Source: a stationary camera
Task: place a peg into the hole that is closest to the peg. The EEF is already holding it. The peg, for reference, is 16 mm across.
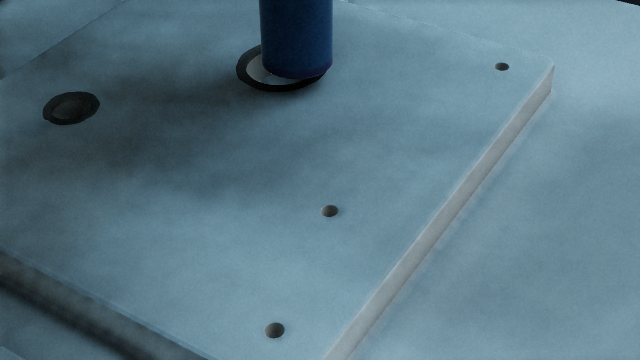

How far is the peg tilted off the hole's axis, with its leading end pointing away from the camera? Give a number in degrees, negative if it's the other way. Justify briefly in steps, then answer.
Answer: If it were straight, the peg would be seen about 57° from end-on
It's seen about 61° from end-on
Its top leans 61 - 57 = 4° further from the camera, so its leading end points nearer to the camera
Answer: -4

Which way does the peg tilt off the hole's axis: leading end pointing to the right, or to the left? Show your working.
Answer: Leading end at (297, 62)
10 mm back along its center line: (296, 22)
If it were straight, that would be at (294, 23)
The difference has a component of 2.1 px to the right
At about 4.55 px/mm, that's 2.1 / 4.55 = 0.5 mm
Its top leans asin(0.5 / 10) = 3° that way, so its leading end points to the left
Answer: left

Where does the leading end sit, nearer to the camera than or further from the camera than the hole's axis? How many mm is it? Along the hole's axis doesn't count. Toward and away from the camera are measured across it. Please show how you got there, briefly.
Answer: Leading end at (297, 62), hole at (282, 64)
Gap along the axis ≈ 4.0 mm
Pushed straight in, it lands at (298, 77)
Its miss has a component of 14.3 px nearer to the camera
Scale that way ≈ 2.37 px/mm
Offset = 14.3 / 2.37 = 6.0 mm
Answer: 6.0 mm nearer

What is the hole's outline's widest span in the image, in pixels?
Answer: 73

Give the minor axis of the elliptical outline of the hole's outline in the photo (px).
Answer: 40

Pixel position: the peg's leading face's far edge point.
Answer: (295, 45)

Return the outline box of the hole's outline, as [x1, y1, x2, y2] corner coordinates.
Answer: [245, 45, 318, 84]

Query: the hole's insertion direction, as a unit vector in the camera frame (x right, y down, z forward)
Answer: [0.05, 0.76, 0.65]

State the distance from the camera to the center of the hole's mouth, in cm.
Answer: 20.8 cm
